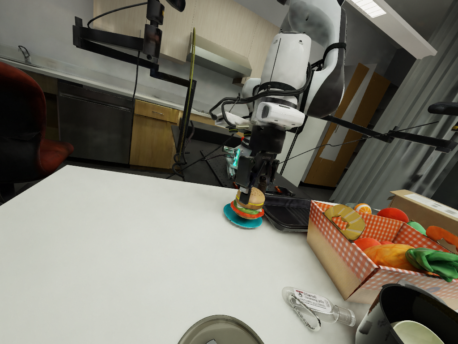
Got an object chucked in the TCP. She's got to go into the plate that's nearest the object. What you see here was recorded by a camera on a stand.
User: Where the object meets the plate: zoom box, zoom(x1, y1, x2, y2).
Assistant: zoom(180, 170, 280, 270)
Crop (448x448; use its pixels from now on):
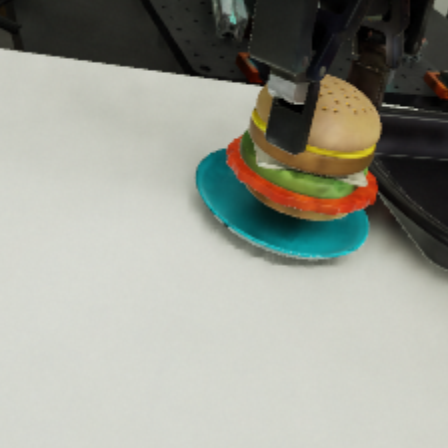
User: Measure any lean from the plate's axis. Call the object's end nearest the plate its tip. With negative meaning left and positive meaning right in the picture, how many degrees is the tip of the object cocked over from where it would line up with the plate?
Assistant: 4°
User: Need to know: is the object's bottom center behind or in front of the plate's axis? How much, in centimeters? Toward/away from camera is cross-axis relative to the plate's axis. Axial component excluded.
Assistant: 0.20 cm in front
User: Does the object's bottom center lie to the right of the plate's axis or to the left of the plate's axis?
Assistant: Right
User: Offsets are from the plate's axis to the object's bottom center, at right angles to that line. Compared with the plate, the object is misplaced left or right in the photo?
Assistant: Right
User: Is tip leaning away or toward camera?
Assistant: toward
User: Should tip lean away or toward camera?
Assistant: away
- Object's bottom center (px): (296, 190)
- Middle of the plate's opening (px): (282, 196)
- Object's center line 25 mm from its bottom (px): (308, 149)
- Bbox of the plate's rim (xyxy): [200, 148, 364, 253]
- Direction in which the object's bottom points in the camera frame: [-0.22, 0.94, 0.27]
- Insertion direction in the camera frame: [-0.27, 0.91, 0.33]
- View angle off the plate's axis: 60 deg
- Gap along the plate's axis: 0.81 cm
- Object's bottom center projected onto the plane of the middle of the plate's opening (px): (292, 202)
